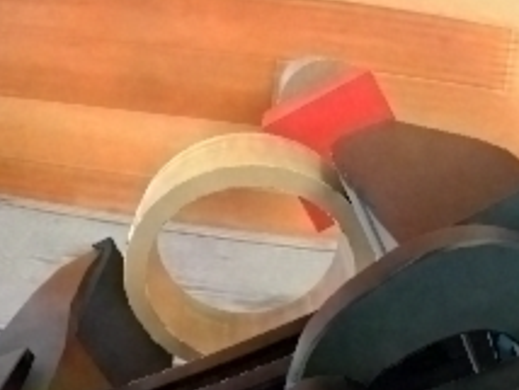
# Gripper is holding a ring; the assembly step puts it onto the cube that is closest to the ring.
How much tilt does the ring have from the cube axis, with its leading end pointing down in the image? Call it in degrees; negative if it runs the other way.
-9
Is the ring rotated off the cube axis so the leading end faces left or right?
Left
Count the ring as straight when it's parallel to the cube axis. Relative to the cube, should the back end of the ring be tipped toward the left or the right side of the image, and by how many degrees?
Toward the left side, 5 degrees
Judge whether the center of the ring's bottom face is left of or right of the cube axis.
Left
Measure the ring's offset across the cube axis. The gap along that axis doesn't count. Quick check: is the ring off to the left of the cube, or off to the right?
It's off to the left.
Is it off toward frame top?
No
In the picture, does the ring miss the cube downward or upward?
It misses downward in the picture.
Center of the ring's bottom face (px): (247, 238)
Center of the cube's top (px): (344, 154)
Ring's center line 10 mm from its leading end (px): (249, 267)
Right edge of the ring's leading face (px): (357, 233)
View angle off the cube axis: 12°
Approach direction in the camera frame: [0.01, -0.16, 0.99]
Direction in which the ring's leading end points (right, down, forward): [-0.07, -0.32, 0.95]
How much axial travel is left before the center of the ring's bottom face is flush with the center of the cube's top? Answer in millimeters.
Can't tell exactly from nearly end-on: roughly 29 to 43 mm. A look from the side would settle it.
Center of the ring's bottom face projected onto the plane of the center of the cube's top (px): (255, 194)
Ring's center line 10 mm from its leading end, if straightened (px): (244, 258)
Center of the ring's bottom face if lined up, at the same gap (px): (364, 187)
